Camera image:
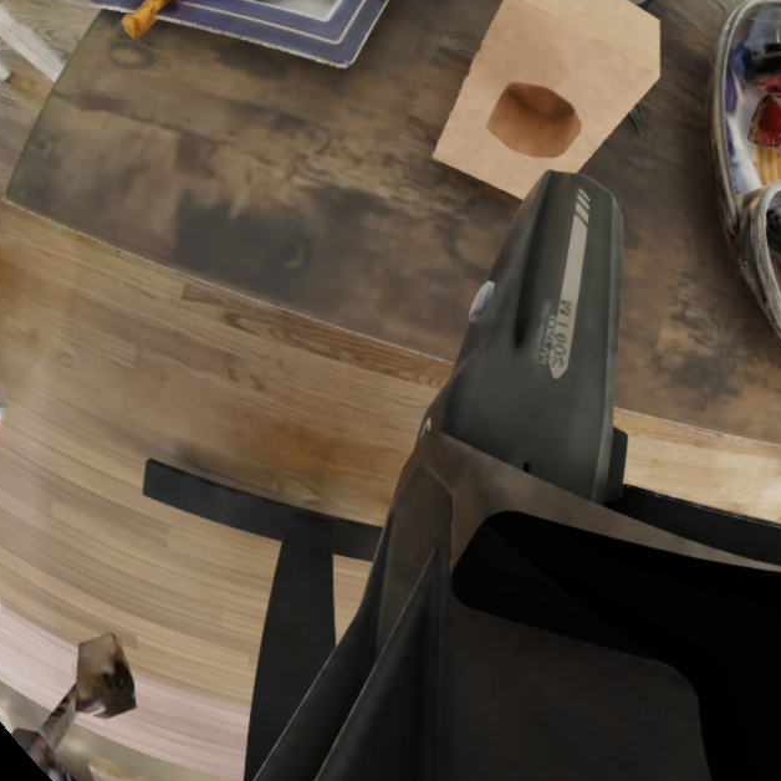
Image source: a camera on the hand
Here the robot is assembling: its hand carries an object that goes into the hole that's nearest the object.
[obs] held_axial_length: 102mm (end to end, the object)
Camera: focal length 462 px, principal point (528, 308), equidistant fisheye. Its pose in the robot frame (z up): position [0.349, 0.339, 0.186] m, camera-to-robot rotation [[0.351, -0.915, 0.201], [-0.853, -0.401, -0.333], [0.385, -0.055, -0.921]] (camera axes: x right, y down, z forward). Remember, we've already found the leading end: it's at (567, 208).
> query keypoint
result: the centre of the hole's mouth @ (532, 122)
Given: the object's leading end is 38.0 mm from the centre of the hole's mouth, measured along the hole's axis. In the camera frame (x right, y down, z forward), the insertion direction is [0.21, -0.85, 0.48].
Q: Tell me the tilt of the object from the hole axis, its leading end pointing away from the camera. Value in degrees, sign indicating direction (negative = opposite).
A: 6
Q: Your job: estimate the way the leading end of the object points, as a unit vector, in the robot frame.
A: [0.91, -0.03, -0.41]
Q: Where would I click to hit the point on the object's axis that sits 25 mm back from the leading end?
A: (553, 276)
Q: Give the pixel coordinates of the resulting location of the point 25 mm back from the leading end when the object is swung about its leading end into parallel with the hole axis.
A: (550, 283)
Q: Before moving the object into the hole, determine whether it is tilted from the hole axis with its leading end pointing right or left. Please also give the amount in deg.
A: 0°
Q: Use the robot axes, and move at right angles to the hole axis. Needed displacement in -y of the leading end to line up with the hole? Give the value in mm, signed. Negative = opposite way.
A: -14.7
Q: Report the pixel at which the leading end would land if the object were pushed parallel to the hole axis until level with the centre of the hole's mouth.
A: (585, 125)
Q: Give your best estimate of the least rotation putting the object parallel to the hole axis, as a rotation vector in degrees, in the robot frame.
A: [1, -6, 2]
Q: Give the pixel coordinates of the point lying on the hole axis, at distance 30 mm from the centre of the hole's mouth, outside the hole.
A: (510, 183)
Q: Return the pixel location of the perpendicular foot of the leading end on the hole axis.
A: (504, 202)
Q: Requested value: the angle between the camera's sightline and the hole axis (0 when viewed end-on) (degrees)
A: 39°
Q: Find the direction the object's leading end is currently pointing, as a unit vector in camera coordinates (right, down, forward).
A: [0.19, -0.80, 0.57]
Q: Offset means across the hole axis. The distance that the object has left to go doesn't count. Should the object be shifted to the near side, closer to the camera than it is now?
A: No
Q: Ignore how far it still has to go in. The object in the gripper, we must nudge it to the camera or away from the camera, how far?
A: Away from the camera, 5.0 mm.
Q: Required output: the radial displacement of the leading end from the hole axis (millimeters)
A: 18.0 mm
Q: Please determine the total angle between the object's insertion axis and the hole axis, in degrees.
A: 6°
